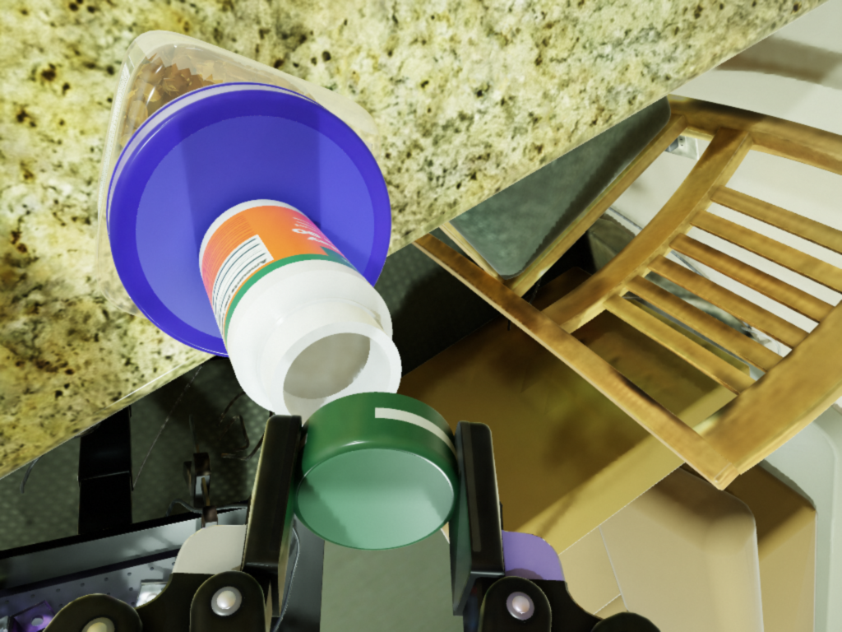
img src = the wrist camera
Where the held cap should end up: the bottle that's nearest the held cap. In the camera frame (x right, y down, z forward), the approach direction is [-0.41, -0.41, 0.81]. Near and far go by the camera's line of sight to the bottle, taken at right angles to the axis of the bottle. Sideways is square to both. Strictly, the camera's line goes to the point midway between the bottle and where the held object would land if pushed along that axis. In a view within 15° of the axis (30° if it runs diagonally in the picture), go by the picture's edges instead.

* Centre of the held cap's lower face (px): (376, 450)
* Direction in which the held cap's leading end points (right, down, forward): [-0.05, -0.57, 0.82]
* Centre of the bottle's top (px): (338, 383)
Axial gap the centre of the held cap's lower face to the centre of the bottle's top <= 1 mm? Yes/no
No
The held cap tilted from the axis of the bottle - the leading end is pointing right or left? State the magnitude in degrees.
23° right
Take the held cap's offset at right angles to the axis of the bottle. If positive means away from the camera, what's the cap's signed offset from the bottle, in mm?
+2.8 mm
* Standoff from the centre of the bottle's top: 28.2 mm
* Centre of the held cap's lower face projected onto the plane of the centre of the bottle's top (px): (340, 391)
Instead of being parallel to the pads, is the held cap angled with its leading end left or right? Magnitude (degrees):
0°
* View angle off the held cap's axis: 47°
